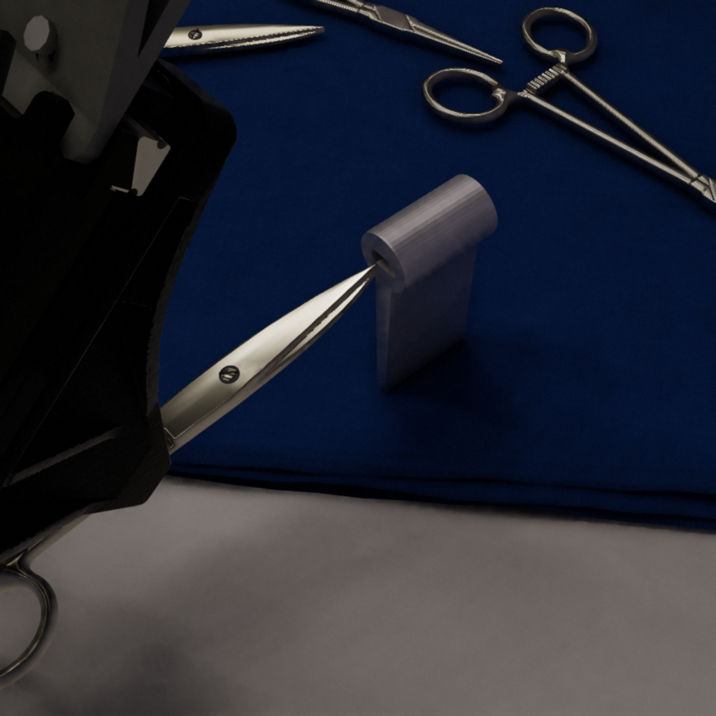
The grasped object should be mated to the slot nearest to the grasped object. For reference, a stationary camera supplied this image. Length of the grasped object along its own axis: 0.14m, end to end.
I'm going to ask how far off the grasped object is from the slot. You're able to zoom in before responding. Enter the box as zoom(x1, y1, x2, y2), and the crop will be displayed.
zoom(290, 210, 430, 350)
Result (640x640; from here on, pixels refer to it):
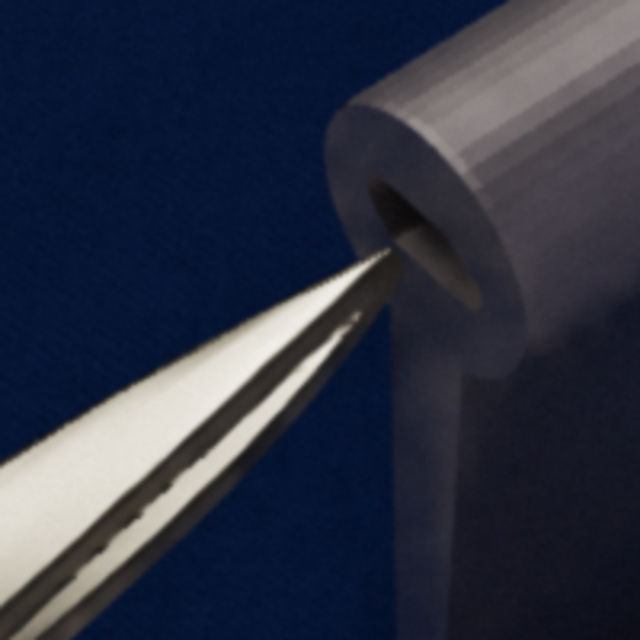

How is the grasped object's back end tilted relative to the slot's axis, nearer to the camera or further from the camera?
Further

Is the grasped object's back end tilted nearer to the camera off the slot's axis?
No

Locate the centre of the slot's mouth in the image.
(424, 242)

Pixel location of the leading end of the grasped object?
(400, 258)

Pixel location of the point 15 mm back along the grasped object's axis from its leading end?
(193, 419)

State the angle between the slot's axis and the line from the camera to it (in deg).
65

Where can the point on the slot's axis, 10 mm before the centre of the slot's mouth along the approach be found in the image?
(283, 332)

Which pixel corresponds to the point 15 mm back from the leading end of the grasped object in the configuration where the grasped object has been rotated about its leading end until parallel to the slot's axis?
(187, 394)

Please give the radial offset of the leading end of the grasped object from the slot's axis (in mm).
0.0
